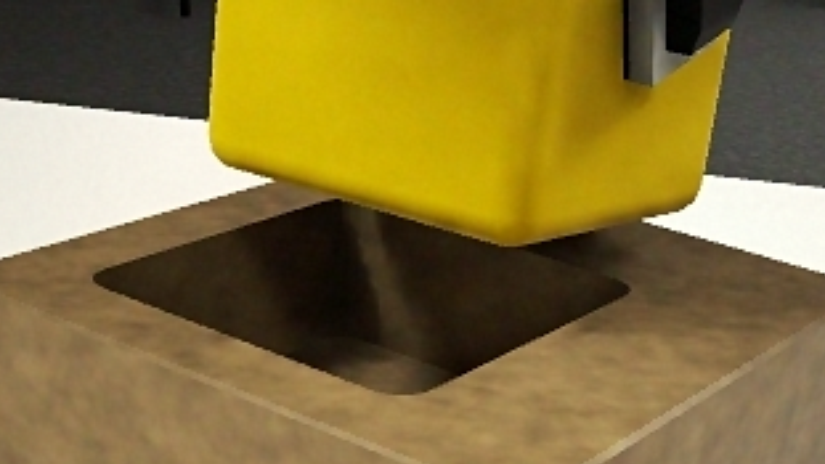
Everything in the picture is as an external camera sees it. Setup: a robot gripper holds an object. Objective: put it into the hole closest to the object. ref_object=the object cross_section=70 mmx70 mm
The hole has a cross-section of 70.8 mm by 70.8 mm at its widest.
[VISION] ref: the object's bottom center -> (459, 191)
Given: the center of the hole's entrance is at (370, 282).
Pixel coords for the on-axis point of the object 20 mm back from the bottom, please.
(473, 84)
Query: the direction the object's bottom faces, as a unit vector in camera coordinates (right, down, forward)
[-0.14, 0.92, 0.36]
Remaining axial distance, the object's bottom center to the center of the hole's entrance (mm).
10.2 mm
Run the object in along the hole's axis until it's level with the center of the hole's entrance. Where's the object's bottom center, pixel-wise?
(455, 243)
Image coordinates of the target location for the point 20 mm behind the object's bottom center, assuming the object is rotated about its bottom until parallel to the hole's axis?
(467, 85)
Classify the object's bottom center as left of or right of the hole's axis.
Right
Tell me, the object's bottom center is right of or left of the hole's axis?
Right
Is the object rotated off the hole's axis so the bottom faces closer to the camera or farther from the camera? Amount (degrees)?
6° closer
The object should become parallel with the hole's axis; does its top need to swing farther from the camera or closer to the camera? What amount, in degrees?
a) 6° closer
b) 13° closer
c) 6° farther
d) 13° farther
a
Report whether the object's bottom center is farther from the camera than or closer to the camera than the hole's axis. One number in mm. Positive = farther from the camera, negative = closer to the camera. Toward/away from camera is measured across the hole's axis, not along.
24.1
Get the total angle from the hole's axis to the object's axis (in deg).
7
